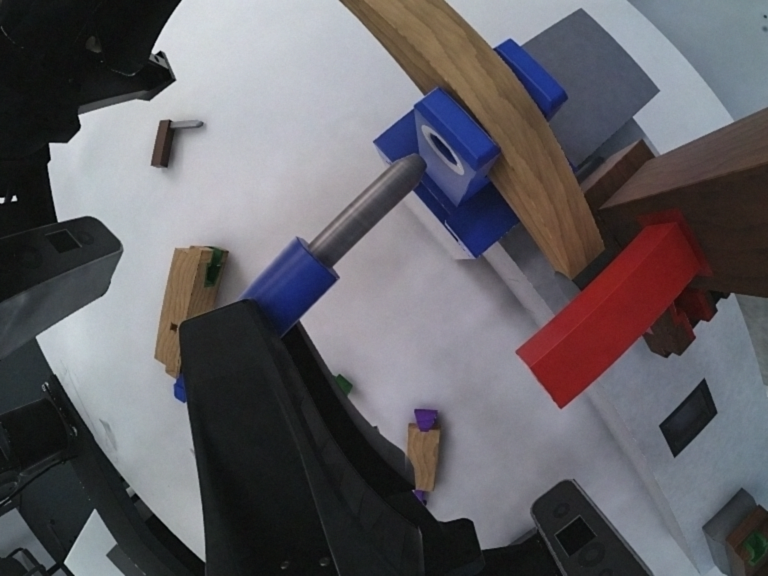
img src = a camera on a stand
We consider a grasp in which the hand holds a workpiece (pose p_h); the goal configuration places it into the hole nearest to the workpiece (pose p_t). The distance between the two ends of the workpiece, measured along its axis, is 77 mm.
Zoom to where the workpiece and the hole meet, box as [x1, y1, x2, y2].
[290, 90, 460, 260]
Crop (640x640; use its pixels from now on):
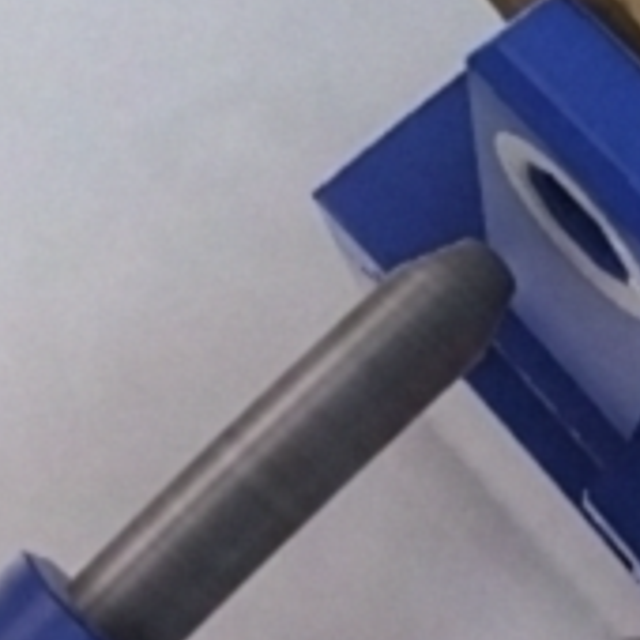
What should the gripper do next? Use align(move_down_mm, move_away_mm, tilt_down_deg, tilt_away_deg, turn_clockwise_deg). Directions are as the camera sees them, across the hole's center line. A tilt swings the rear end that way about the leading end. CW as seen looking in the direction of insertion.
align(1.4, -3.5, -3, 7, 0)
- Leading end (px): (494, 262)
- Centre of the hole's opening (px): (575, 225)
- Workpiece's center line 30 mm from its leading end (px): (156, 582)
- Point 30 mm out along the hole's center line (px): (210, 533)
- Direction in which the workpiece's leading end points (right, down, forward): [0.72, -0.69, -0.05]
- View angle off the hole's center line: 77.7 deg
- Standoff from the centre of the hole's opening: 5.0 mm
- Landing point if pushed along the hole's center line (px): (552, 215)
